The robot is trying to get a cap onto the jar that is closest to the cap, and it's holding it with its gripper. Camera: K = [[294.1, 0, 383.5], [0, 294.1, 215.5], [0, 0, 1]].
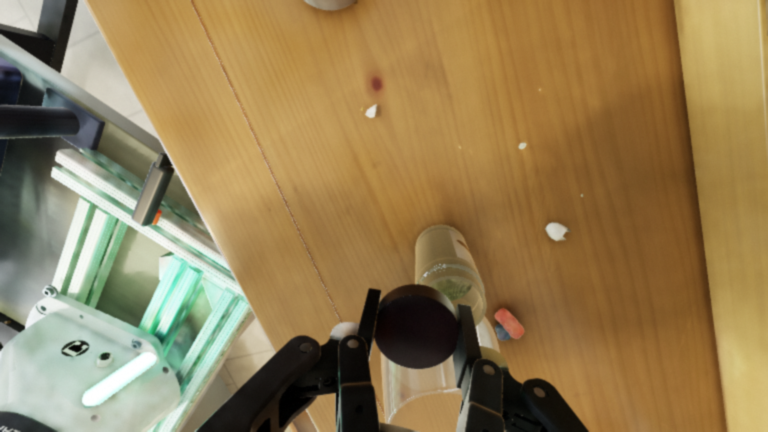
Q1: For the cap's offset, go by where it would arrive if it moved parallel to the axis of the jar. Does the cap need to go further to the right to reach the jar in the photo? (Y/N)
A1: Y
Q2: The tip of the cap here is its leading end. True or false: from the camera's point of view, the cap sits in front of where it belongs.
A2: False
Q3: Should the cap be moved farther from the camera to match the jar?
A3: No
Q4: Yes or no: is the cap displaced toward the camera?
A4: No
